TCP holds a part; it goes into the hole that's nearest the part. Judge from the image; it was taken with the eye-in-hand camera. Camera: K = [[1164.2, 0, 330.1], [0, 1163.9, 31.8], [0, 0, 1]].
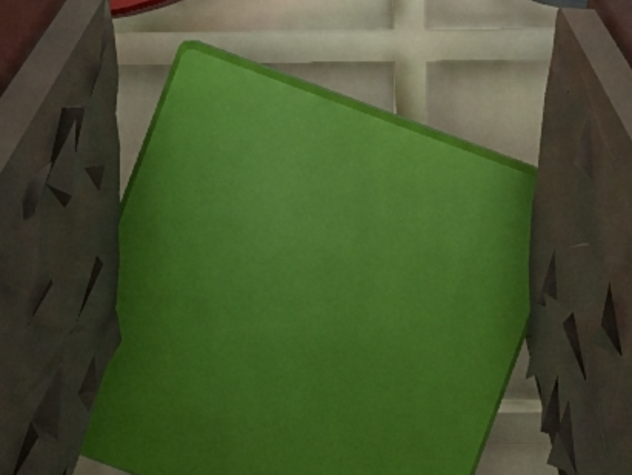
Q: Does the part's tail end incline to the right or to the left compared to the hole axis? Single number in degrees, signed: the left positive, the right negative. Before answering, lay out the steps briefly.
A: Leading end at (308, 297)
10 mm back along its center line: (305, 336)
If it were straight, that would be at (302, 333)
The difference has a component of 3.3 px to the right
At about 17.86 px/mm, that's 3.3 / 17.86 = 0.2 mm
Its tail end leans asin(0.2 / 10) = 1° that way, so its leading end points to the left
=> -1
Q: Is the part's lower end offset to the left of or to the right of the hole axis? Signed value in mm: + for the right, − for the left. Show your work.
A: Leading end at (308, 297), hole at (227, 238)
Gap along the axis ≈ 13.6 mm
Pushed straight in, it lands at (314, 261)
Its miss has a component of 87.1 px to the right
Scale that way ≈ 13.09 px/mm
Offset = 87.1 / 13.09 = 6.7 mm
=> 6.7
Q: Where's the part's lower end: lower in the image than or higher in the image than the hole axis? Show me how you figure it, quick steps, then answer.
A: Leading end at (308, 297), hole at (227, 238)
Gap along the axis ≈ 13.6 mm
Pushed straight in, it lands at (314, 261)
Its miss has a component of 22.8 px toward the bottom of the picture
Scale that way ≈ 13.16 px/mm
Offset = 22.8 / 13.16 = 1.7 mm
=> lower
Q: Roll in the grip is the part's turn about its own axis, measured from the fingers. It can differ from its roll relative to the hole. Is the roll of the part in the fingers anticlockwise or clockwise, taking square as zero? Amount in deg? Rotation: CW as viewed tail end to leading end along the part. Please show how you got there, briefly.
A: Across its leading end, its midline runs from (119, 226) to (497, 367)
Square in the fingers, that would run from (106, 290) to (510, 303)
So it's rolled about 19° clockwise
=> 19° clockwise
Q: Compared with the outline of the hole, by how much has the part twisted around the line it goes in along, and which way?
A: Clockwise, 21°.
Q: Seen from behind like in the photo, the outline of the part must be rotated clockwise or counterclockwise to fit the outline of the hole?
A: counterclockwise
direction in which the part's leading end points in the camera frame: [0.00, 0.01, 1.00]
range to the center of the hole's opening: 9.1 cm
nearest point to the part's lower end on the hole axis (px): (205, 269)
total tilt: 1°
